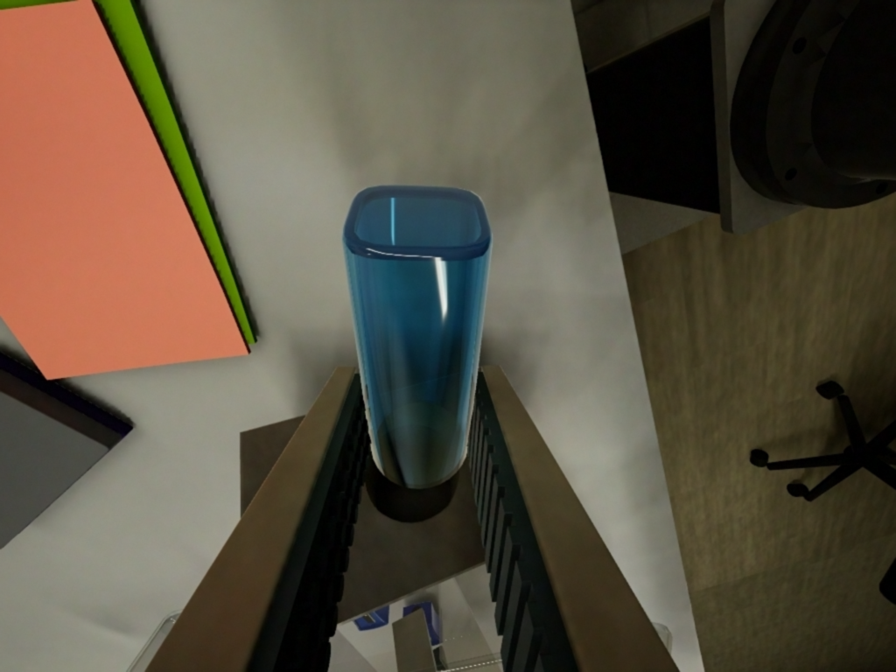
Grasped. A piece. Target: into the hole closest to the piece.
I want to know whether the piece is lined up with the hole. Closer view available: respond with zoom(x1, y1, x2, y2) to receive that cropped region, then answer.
zoom(180, 90, 620, 530)
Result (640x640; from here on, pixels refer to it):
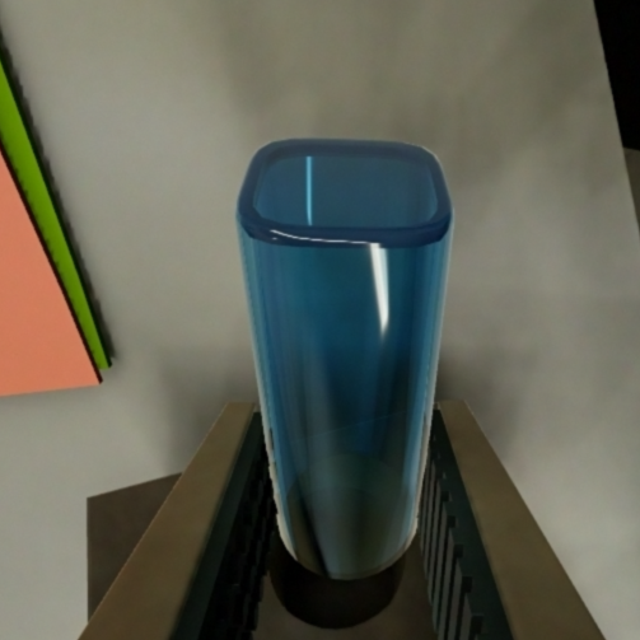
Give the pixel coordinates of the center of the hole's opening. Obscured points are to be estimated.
x=337, y=552
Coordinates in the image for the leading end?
x=348, y=508
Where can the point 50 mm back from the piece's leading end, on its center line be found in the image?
x=347, y=288
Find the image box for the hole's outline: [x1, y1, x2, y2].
[268, 487, 405, 628]
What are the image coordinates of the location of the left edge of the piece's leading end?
x=277, y=511
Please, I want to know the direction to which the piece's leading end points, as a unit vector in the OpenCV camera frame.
[-0.05, 0.71, 0.71]
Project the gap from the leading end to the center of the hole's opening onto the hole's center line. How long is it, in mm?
Can't tell exactly when looking along the axis: about 14 to 26 mm. A look from the side would settle it.
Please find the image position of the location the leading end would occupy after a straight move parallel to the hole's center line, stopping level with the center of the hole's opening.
x=348, y=538
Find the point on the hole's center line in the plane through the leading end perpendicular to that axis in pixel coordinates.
x=336, y=524
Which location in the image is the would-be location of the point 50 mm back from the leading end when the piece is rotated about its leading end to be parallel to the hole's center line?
x=351, y=341
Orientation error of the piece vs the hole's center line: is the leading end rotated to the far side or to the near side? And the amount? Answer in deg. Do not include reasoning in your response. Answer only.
Near side, 9.2 degrees
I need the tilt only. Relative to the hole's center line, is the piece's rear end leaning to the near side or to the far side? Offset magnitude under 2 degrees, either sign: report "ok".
Far side
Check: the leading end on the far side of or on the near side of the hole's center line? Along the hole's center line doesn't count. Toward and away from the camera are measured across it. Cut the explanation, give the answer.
Far side
